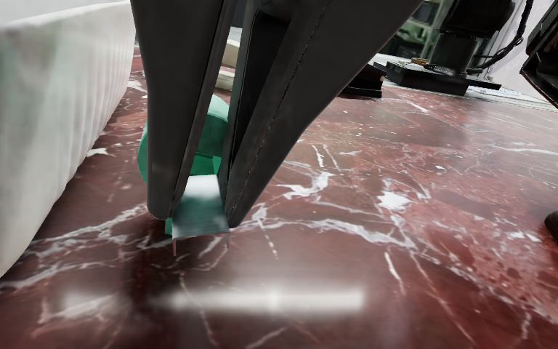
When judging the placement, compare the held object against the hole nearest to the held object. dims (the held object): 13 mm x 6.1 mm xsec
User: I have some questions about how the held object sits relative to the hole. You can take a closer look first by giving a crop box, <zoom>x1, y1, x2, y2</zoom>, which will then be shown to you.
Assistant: <zoom>130, 110, 290, 270</zoom>
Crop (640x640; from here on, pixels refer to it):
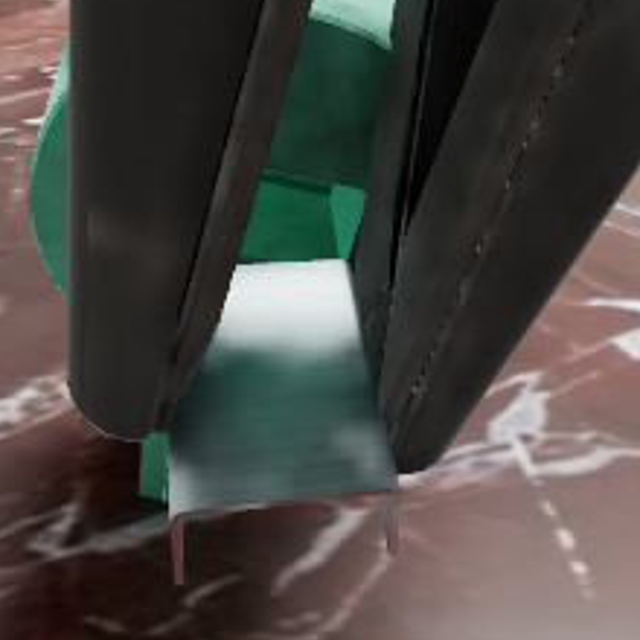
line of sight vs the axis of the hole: 29°
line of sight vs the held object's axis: 37°
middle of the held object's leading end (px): [260, 297]
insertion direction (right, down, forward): [-0.26, -0.51, 0.82]
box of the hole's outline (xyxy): [155, 148, 370, 274]
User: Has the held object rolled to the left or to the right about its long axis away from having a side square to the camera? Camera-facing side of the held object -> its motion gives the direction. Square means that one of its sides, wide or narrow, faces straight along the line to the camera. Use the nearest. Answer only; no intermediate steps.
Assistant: right
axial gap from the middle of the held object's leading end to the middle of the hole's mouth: 10 mm
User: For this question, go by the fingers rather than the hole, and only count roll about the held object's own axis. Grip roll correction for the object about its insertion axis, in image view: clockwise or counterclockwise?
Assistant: clockwise
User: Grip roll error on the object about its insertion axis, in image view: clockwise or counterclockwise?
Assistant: counterclockwise
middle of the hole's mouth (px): [264, 214]
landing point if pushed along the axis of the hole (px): [257, 232]
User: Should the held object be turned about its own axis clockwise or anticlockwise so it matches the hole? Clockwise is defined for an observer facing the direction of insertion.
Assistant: clockwise
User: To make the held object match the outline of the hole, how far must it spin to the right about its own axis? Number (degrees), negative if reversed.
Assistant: 15
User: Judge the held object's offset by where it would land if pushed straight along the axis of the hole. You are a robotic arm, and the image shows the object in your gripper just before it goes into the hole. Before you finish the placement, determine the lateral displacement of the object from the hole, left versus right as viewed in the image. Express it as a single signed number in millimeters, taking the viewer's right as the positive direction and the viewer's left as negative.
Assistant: -1 mm
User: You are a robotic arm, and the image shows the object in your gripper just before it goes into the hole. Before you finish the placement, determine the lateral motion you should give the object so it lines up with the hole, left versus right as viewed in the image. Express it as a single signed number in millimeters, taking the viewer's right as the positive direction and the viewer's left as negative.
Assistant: +1 mm
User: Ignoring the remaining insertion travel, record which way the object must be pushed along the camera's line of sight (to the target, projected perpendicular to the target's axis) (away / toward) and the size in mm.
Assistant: Toward, 2 mm
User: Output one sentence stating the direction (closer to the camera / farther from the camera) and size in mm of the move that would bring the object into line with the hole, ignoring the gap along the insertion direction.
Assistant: Move it 2 mm closer to the camera.
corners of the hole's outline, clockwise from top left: [179, 148], [370, 191], [341, 274], [155, 237]
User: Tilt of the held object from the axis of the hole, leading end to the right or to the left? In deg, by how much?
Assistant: 2° left
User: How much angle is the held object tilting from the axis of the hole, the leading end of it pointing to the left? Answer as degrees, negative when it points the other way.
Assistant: 2
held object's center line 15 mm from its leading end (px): [277, 439]
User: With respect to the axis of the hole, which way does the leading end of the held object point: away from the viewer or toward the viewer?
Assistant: toward
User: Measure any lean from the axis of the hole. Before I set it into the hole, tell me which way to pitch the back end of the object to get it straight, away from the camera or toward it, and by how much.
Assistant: Toward the camera by 5°
